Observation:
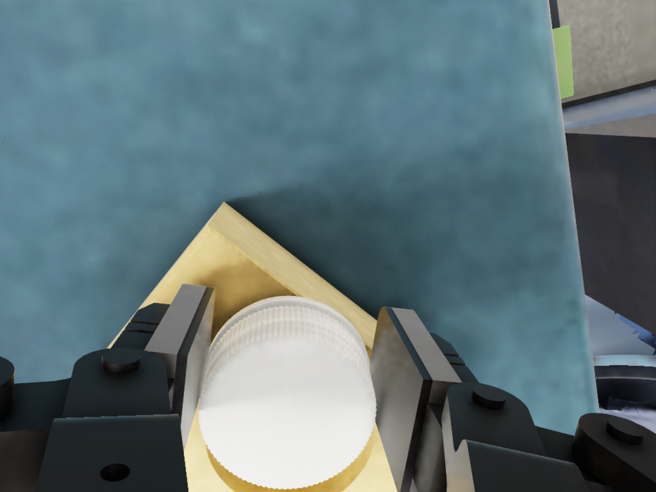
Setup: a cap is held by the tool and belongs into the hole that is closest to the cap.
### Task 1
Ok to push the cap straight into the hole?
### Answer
Not yet. Swing the cap's rear end 4° toward the viewer, pivoting on its leading end. Move the cap 18 mm away from the viewer. Then push it straight in.
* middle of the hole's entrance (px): (291, 435)
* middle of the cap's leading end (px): (287, 371)
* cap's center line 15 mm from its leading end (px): (288, 407)
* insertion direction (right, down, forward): [-0.08, -0.22, 0.97]
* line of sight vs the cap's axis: 29°
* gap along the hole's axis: 1 mm
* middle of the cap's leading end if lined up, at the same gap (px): (291, 438)
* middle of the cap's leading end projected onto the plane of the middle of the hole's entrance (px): (287, 368)
